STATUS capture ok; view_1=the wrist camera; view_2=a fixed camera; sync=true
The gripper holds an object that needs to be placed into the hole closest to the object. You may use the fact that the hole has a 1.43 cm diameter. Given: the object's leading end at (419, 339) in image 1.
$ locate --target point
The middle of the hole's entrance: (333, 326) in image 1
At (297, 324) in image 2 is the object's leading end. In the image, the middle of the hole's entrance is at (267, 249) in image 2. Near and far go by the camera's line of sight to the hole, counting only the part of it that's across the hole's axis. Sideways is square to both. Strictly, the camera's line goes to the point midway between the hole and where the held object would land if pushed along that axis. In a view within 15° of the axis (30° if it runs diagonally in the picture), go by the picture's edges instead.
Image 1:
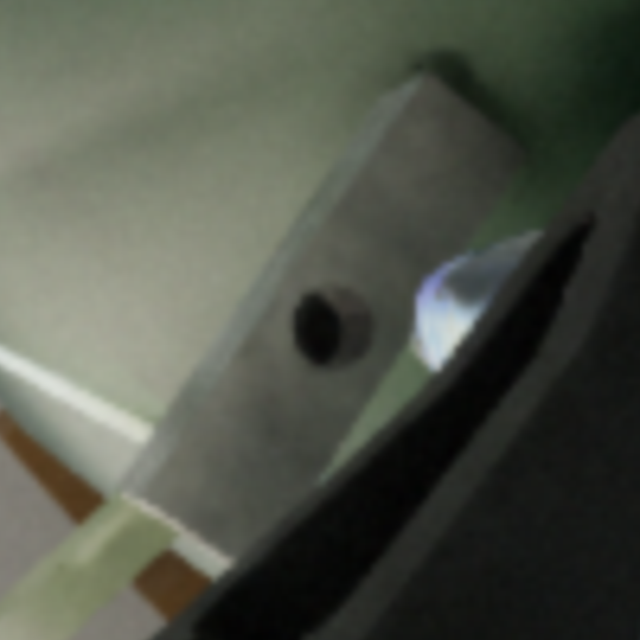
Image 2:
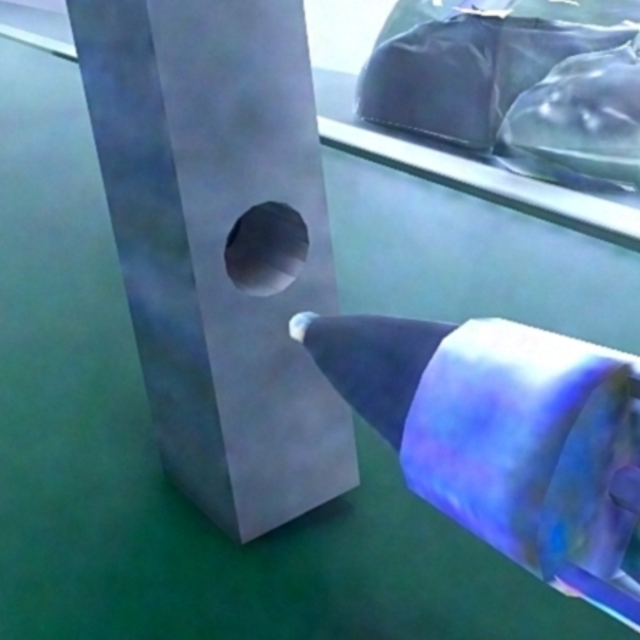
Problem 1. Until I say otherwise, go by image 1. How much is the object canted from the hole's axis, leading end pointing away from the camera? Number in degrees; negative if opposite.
2
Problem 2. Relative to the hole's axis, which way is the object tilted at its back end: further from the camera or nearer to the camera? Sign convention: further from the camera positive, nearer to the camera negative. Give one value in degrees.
-2
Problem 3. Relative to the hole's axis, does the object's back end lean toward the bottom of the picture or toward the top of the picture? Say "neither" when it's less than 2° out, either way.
neither
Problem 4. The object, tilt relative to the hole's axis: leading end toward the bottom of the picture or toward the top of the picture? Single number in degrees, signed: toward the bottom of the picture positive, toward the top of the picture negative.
1
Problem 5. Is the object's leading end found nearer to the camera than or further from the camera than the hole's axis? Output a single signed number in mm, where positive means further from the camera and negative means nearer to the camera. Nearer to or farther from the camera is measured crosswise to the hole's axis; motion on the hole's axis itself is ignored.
7.9
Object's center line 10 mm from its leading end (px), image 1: (438, 337)
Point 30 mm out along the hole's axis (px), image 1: (388, 319)
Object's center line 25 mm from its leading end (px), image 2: (426, 387)
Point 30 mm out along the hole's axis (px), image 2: (393, 308)
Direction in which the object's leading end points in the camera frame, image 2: [-0.61, -0.23, 0.76]
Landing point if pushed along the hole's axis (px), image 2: (220, 282)
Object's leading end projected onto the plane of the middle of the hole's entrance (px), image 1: (380, 343)
